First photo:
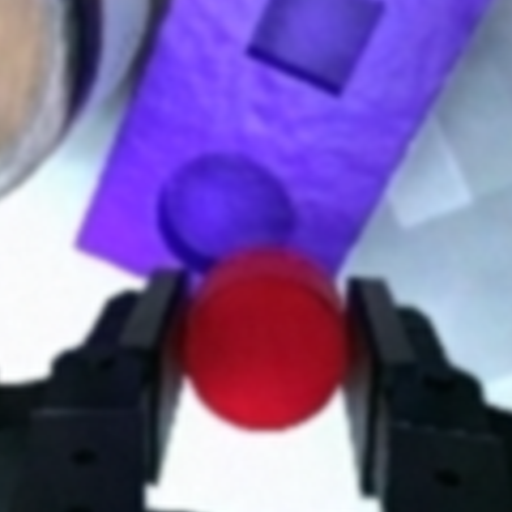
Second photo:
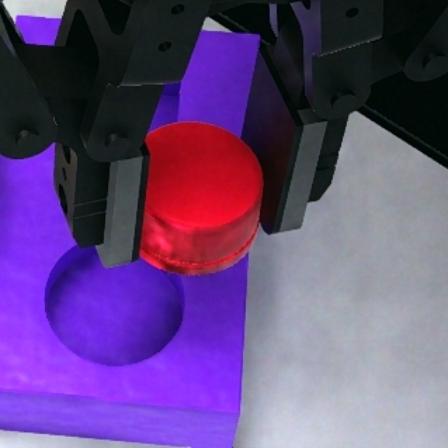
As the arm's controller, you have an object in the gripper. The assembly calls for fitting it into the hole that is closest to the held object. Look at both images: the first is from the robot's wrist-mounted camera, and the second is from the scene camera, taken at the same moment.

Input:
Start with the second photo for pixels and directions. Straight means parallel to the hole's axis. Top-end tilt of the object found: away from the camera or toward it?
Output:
The top end is tilted 11° away from the camera.

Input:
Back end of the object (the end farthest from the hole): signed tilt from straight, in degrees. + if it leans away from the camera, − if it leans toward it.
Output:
11°

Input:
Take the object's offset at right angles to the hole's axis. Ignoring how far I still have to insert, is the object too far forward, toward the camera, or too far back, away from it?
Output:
It's too far back.

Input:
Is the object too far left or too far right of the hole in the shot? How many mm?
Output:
Right, 14.2 mm

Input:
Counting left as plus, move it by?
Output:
14.2 mm
